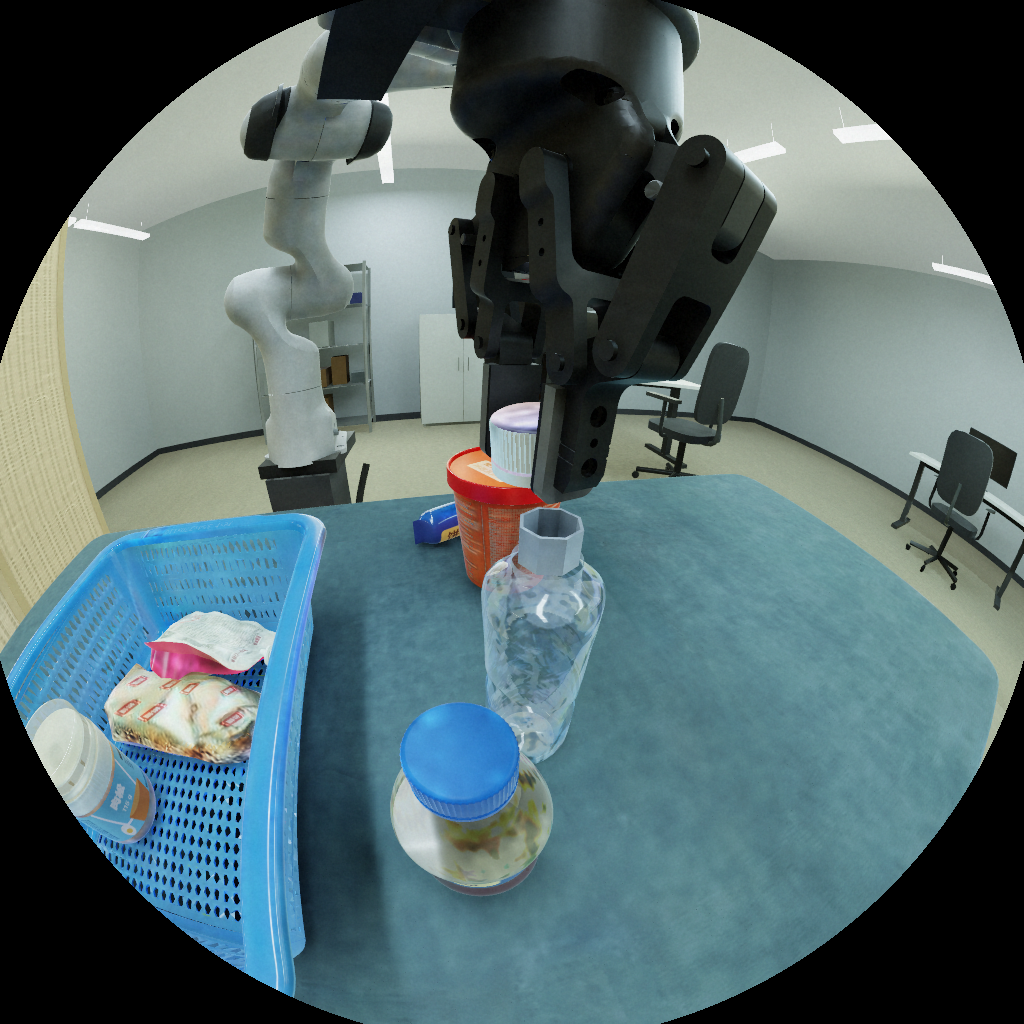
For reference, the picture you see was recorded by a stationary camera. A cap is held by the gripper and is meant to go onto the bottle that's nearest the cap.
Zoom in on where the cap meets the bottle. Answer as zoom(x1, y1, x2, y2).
zoom(440, 370, 630, 560)
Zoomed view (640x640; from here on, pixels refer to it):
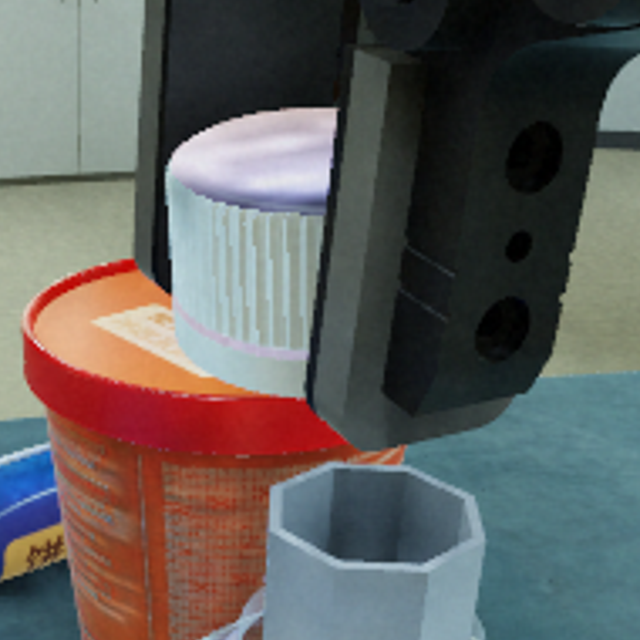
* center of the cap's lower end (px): [321, 323]
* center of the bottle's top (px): [375, 513]
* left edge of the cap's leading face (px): [177, 321]
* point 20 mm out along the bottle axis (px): [390, 356]
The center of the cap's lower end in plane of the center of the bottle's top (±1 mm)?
no
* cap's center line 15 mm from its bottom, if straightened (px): [330, 191]
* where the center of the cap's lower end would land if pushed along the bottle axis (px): [309, 506]
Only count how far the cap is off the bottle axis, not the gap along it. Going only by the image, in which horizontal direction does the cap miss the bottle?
Leftward
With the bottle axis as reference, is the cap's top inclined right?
no
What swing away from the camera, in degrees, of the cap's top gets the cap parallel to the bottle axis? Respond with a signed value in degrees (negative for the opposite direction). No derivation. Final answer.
8
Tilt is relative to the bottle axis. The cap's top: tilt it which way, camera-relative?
Away from the camera.
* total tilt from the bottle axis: 9°
